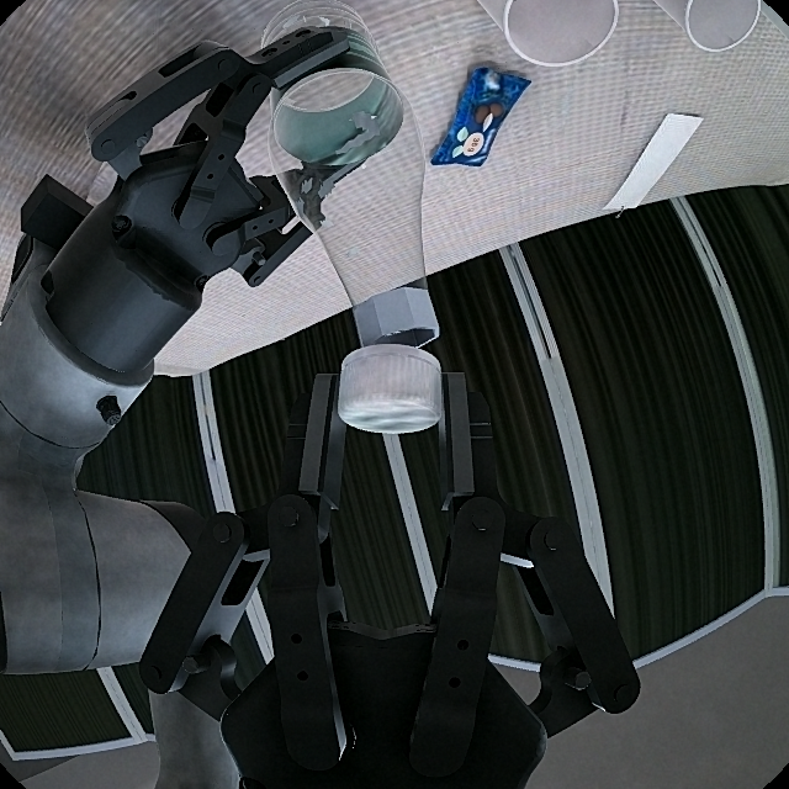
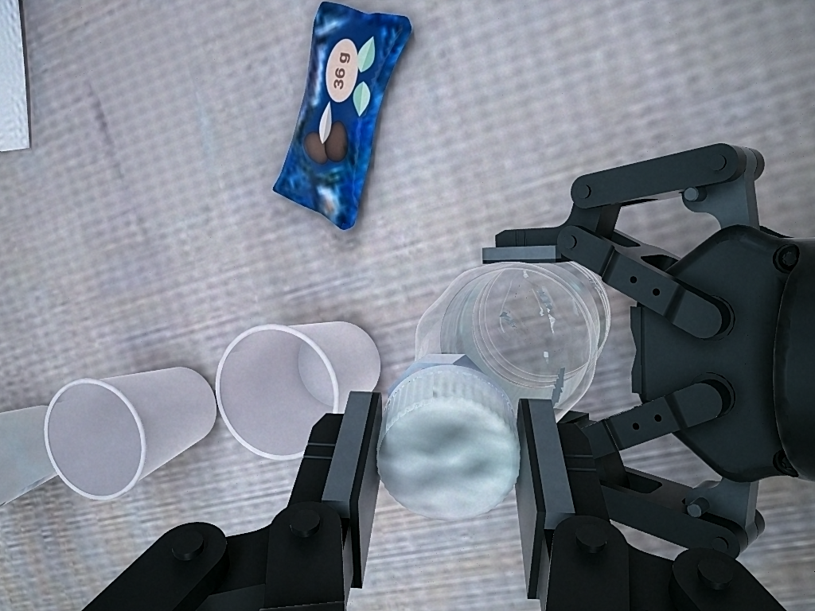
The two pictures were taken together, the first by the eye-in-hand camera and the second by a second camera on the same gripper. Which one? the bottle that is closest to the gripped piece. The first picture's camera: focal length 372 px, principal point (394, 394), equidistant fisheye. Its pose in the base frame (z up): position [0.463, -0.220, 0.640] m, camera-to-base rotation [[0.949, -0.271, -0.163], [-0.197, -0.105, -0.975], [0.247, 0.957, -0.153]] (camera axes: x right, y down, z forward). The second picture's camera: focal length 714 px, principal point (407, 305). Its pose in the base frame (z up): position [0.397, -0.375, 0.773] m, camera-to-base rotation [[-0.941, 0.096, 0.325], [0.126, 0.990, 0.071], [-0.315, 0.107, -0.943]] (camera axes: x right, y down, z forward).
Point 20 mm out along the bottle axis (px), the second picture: (409, 433)
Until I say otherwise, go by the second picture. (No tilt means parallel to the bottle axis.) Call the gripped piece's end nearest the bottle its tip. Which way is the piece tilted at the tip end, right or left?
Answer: Left
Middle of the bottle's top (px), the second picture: (434, 411)
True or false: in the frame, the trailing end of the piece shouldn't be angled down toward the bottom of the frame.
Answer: True
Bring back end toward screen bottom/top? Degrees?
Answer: Toward screen top, 15°
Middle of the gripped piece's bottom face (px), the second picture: (448, 423)
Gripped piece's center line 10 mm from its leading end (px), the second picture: (448, 447)
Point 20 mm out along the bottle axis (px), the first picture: (418, 401)
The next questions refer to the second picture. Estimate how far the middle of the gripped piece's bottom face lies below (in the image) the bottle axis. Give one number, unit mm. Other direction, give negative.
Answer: 1
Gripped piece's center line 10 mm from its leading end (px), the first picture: (390, 397)
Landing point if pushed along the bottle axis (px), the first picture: (385, 346)
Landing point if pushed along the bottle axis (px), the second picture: (457, 415)
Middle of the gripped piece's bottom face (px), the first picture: (391, 368)
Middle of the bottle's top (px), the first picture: (402, 342)
